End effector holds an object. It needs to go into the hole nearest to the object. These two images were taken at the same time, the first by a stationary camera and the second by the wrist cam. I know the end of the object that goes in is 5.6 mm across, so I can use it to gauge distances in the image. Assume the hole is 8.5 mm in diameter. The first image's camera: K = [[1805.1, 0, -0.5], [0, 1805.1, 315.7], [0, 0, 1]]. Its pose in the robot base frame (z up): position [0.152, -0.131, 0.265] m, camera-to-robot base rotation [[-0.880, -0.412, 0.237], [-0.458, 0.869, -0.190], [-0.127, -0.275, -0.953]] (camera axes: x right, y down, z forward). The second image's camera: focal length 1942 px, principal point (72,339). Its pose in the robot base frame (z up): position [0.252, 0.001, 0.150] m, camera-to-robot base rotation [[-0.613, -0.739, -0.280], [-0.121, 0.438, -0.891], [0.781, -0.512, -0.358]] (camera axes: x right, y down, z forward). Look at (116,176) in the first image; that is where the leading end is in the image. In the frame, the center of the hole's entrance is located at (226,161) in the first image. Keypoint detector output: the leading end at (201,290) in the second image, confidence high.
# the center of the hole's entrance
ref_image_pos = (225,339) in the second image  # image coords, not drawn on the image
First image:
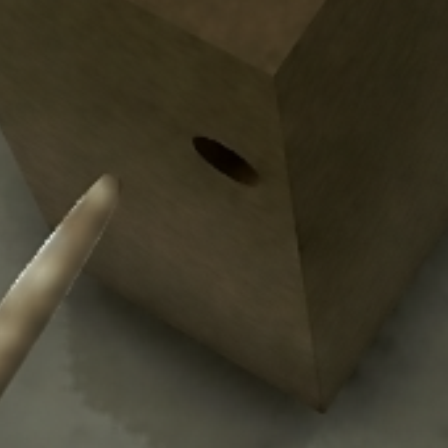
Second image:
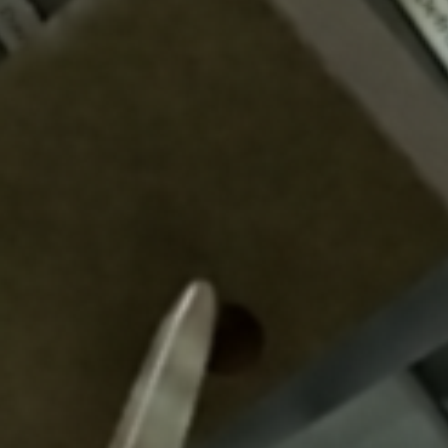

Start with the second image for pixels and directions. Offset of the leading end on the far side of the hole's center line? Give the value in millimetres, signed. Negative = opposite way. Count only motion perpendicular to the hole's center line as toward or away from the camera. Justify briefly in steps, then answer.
The second image: leading end at (201,290), hole at (225,339)
The first image: leading end at (116,176), hole at (226,161)
Let g be the gap along the axis, d the offset away from the second image's camera, and s the offset to the right in the second image
s ≈ -4.4 mm
In the second image it looks -4.0 mm out along the axis: 0.36 g + 0.93 d + 0.03 s = -4.0
In the first image it looks 7.6 mm out along the axis: 0.96 g + 0.21 d - 0.21 s = 7.6
Solving: g = 8.6 mm, d = -7.5 mm
Final answer: -7.5
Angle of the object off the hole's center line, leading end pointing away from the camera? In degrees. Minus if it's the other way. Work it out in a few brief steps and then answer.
If it were straight, the object would be seen about 20° from end-on
It's seen about 20° from end-on
Its back end leans 20 - 20 = 0°
Final answer: 0
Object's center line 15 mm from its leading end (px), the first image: (37,295)
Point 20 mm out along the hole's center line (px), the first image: (120,316)
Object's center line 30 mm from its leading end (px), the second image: (163,397)
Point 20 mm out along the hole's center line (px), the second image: (200,406)
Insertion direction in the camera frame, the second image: [0.20, -0.34, 0.92]
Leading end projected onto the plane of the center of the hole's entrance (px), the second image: (212,265)
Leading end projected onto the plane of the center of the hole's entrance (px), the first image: (162,111)
